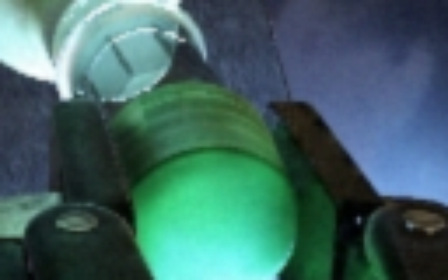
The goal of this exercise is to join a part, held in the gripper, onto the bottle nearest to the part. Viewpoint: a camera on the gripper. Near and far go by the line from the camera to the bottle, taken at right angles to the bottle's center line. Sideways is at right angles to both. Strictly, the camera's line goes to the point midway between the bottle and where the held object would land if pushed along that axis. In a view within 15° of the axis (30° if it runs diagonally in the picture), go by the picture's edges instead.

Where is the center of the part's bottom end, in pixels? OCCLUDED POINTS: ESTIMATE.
[184, 158]

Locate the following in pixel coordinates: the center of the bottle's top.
[163, 118]

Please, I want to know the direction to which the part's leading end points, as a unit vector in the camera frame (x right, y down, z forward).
[-0.06, -0.36, 0.93]

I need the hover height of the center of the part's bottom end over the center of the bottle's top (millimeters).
9.0 mm

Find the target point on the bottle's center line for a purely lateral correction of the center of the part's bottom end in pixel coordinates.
[181, 146]

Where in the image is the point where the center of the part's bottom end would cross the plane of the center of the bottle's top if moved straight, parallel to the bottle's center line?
[166, 130]

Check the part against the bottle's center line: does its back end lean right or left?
left

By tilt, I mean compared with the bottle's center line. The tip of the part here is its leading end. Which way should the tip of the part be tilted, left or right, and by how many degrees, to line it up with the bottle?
Left, 8 degrees

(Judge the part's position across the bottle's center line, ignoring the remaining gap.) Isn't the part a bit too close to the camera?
No

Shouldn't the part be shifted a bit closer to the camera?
Yes
